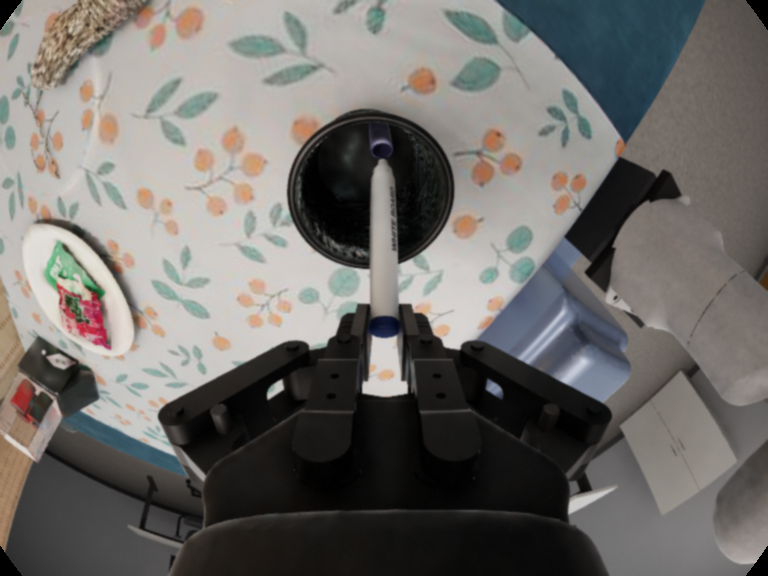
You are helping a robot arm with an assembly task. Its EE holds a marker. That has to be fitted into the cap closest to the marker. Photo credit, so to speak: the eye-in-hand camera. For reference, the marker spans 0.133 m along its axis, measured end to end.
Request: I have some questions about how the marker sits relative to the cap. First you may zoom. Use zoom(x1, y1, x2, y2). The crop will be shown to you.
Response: zoom(340, 110, 440, 210)
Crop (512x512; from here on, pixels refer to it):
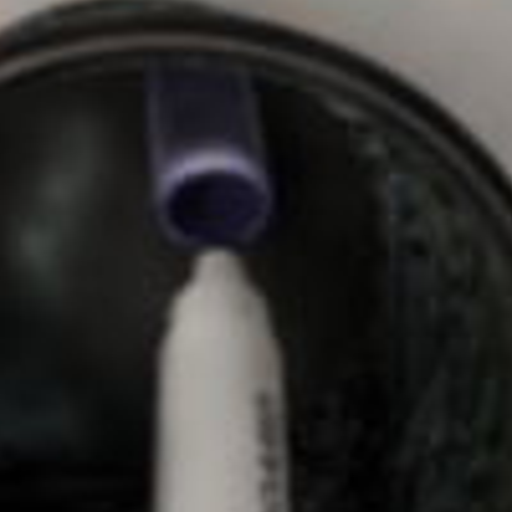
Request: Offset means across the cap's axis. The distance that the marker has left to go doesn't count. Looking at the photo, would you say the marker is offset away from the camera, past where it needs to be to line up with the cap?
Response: Yes
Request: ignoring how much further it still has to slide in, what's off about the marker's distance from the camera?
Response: it's too far
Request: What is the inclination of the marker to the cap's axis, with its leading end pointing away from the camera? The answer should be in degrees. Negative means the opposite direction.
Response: 9.3
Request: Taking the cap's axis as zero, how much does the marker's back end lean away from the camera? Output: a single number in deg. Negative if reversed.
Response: -9.3
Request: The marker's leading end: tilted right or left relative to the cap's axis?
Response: Right
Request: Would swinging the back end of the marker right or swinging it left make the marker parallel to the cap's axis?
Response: Right
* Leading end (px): [218, 243]
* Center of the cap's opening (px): [214, 208]
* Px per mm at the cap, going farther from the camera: 5.1
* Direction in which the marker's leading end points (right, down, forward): [-0.01, -0.86, 0.52]
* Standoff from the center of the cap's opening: 3.6 mm
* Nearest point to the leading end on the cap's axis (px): [217, 226]
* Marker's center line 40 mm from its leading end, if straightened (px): [246, 464]
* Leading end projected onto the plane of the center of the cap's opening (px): [215, 225]
